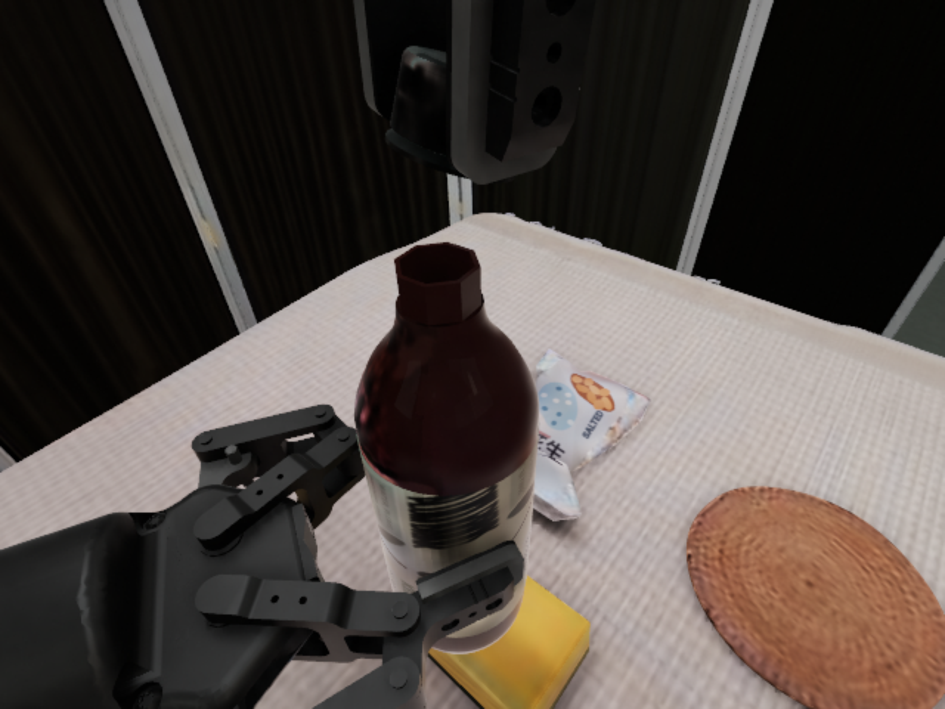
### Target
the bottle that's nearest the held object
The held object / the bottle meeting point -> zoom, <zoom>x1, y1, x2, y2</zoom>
<zoom>270, 0, 620, 350</zoom>
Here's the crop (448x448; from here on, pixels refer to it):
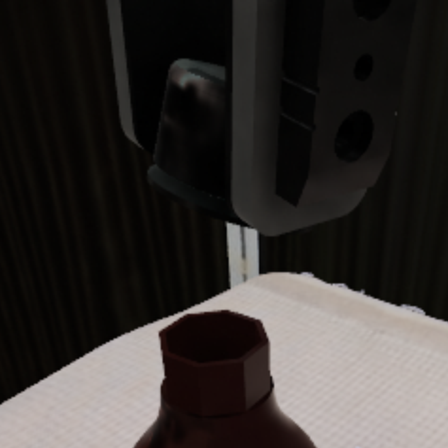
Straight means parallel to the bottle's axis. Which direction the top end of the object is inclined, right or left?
It is inclined to the right.
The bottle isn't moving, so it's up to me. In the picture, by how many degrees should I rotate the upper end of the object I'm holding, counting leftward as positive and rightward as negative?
17.7°
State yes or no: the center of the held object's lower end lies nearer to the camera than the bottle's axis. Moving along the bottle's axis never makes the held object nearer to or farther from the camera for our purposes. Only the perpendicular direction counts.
yes
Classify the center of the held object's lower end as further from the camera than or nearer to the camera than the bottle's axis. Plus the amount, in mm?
nearer, 6 mm
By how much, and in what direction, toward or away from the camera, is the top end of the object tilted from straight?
5.3° away from the camera
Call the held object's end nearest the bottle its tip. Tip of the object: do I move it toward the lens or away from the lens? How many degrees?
Away from the lens, 5.3°
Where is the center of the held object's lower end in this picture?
(232, 199)
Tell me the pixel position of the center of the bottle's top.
(213, 335)
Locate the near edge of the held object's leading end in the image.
(238, 225)
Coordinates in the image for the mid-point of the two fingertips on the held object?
(236, 132)
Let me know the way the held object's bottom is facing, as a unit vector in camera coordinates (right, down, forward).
[-0.27, 0.79, 0.54]
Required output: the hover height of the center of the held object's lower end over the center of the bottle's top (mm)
30 mm
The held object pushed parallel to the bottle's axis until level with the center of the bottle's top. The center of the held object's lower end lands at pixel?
(240, 348)
